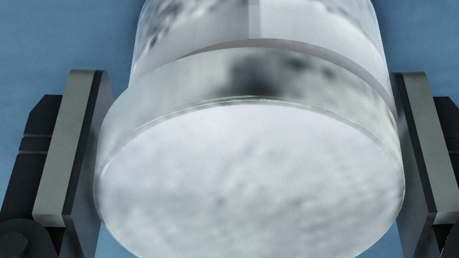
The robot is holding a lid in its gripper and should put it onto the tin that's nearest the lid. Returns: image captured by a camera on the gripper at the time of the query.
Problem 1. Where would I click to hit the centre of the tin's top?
x=262, y=147
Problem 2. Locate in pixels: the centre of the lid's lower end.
x=250, y=158
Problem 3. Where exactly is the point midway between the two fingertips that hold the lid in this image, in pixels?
x=250, y=101
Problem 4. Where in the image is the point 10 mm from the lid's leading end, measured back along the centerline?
x=251, y=197
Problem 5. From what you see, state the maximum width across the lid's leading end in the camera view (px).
301 px
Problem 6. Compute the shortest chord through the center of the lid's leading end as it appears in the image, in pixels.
193 px
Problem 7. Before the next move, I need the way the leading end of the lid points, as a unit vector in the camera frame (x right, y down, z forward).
[-0.05, -0.74, 0.67]
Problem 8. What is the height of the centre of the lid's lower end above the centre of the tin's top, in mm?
3.6 mm
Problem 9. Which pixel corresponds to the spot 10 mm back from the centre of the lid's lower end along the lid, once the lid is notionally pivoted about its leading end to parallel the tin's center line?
x=251, y=195
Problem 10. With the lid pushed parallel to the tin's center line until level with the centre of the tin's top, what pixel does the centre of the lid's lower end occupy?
x=250, y=145
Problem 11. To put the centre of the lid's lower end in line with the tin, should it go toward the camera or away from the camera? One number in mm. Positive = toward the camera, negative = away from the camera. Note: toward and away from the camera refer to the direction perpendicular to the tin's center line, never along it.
-0.5
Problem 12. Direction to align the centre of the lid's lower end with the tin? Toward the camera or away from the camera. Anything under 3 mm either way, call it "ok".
ok
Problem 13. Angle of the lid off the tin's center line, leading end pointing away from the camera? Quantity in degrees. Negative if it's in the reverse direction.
-3
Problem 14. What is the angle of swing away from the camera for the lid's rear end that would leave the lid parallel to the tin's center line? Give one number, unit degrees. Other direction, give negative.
-3
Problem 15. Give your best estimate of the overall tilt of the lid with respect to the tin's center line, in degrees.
3 degrees
